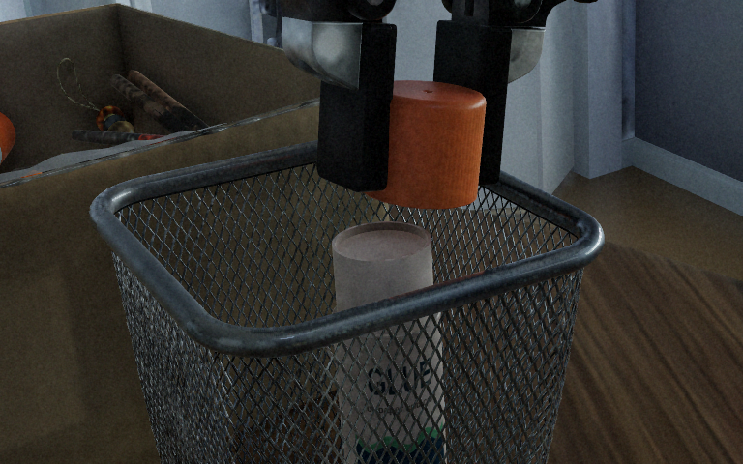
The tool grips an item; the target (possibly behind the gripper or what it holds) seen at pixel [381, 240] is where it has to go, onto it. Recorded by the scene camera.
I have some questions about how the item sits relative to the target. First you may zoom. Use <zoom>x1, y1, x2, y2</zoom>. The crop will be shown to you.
<zoom>220, 10, 540, 330</zoom>
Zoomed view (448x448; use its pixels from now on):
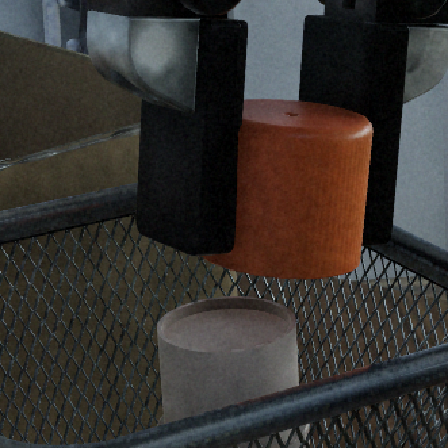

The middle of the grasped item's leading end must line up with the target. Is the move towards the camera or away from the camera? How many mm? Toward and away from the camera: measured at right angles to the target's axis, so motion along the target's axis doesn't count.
towards, 2.1 mm

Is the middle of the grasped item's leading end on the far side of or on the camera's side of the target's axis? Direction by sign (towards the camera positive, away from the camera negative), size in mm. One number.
-2.1

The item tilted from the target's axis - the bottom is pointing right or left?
left

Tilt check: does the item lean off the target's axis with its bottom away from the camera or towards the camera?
towards

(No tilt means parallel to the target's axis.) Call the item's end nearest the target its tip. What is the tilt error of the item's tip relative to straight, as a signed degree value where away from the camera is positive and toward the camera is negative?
-5°
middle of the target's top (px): (226, 322)
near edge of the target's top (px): (226, 352)
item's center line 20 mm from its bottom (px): (288, 139)
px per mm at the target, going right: 5.8
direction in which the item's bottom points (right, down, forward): [-0.07, 0.95, 0.31]

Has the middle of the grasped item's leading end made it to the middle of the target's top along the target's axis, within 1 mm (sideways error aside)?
no
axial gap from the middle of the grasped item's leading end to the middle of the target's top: 11.1 mm
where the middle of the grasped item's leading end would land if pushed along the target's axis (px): (281, 315)
